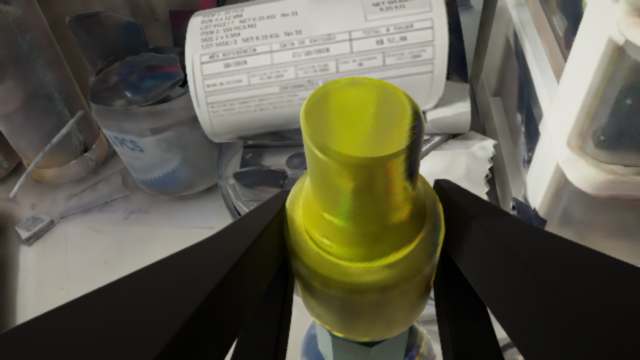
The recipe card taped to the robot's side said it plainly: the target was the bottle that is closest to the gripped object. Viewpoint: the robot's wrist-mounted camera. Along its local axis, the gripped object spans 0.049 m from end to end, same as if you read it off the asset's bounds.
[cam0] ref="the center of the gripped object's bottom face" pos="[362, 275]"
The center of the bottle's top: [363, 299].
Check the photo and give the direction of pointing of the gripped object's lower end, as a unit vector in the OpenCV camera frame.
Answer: [0.07, 0.59, 0.80]

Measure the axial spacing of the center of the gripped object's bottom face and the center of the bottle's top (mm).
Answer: 13

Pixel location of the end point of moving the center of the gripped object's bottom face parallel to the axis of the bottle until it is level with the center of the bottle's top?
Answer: [362, 308]

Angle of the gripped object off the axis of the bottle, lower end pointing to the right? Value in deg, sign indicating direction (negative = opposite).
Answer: 0

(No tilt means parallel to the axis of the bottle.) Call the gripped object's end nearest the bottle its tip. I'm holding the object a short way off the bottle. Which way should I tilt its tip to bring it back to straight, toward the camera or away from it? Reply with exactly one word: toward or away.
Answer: toward

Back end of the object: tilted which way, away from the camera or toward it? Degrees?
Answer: Toward the camera, 7°
